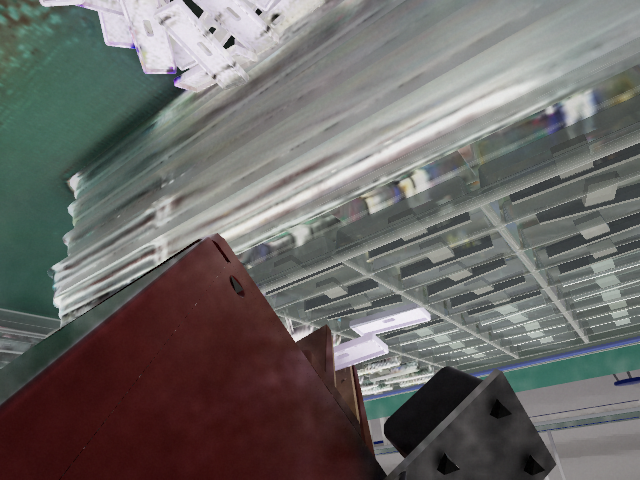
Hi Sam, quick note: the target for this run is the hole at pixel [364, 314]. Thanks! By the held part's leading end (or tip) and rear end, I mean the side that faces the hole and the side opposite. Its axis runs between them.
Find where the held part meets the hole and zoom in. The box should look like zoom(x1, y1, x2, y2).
zoom(210, 170, 510, 470)
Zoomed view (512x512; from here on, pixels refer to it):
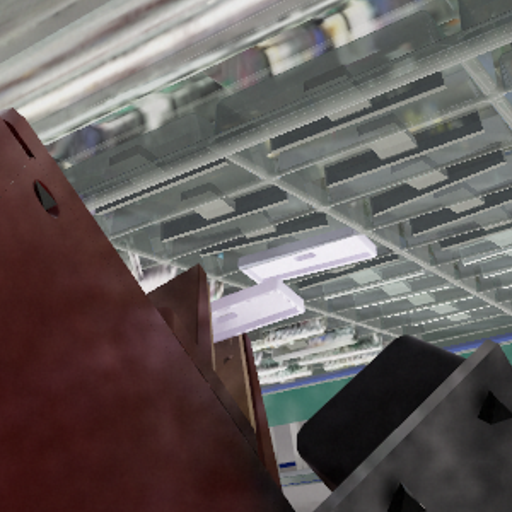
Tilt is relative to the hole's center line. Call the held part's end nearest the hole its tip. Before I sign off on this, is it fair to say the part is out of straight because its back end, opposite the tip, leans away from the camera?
No
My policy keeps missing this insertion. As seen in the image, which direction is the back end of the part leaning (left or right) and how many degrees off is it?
Left, 6 degrees
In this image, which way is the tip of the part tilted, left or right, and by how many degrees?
Right, 6 degrees
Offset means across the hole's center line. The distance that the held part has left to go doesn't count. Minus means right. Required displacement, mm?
-11 mm
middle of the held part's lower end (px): (225, 311)
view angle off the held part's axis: 60°
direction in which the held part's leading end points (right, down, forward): [0.03, -0.71, 0.71]
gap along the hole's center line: 14 mm
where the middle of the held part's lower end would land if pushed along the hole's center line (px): (217, 252)
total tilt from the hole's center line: 18°
